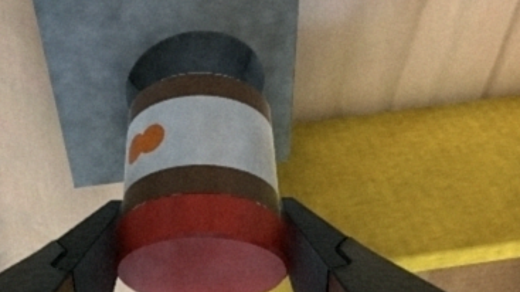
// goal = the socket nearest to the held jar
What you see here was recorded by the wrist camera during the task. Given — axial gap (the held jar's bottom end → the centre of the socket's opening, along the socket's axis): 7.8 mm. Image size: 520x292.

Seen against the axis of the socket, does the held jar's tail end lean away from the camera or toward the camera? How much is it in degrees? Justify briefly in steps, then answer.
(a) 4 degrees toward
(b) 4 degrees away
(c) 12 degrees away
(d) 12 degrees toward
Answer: If it were straight, the held jar would be seen about 42° from end-on
It's seen about 54° from end-on
Its tail end leans 54 - 42 = 12° away from the camera, so its leading end points toward the camera
=> c
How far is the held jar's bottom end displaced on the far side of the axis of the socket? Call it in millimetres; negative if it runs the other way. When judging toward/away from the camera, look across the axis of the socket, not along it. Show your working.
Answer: Leading end at (199, 112), socket at (195, 88)
Gap along the axis ≈ 7.8 mm
Pushed straight in, it lands at (195, 96)
Its miss has a component of 7.9 px away from the camera
Scale that way ≈ 2.36 px/mm
Offset = 7.9 / 2.36 = 3.3 mm
=> 3.3
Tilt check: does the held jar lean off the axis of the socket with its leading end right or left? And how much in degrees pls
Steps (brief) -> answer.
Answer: Leading end at (199, 112)
50 mm back along its center line: (201, 267)
If it were straight, that would be at (228, 243)
The difference has a component of 32.5 px left
At about 3.86 px/mm, that's 32.5 / 3.86 = 8.4 mm
Its tail end leans asin(8.4 / 50) = 10° that way, so its leading end points right
=> Right, 10 degrees
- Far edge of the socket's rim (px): (206, 137)
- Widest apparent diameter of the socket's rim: 140 px
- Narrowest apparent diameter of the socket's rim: 107 px
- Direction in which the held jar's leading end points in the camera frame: [0.02, -0.76, 0.65]
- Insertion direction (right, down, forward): [-0.11, -0.59, 0.80]
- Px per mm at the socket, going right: 3.1
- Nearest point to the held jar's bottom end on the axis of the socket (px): (199, 104)
